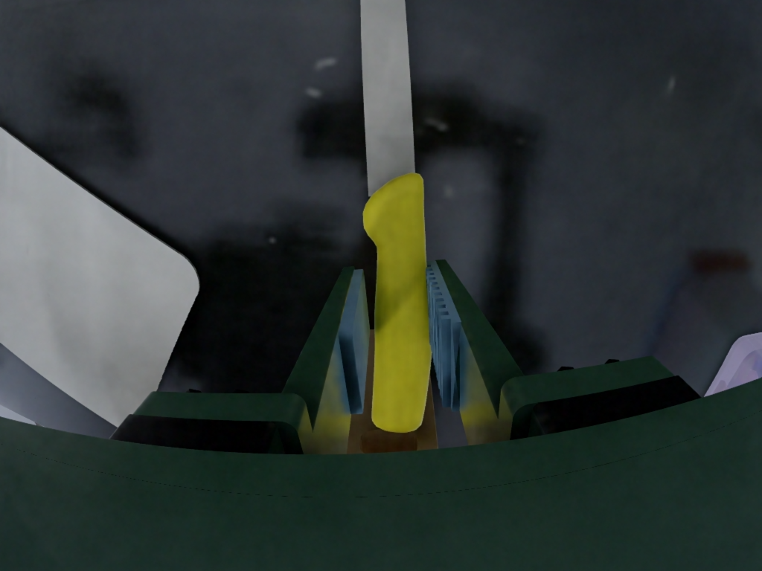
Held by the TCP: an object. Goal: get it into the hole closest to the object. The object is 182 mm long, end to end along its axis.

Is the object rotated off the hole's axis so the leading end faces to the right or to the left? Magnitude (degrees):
1.8° left
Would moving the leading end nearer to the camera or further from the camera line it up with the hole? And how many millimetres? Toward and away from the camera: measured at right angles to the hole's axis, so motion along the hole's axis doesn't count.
0.4 mm nearer
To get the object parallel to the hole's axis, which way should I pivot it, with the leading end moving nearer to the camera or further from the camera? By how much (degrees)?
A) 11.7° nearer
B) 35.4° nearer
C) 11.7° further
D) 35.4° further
C
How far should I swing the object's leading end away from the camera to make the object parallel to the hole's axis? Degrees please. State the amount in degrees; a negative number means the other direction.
+11.7
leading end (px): [399, 429]
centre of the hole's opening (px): [388, 443]
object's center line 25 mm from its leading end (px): [399, 376]
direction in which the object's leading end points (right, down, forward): [0.01, 0.94, 0.34]
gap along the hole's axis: 8.5 mm
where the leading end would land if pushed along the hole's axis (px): [399, 441]
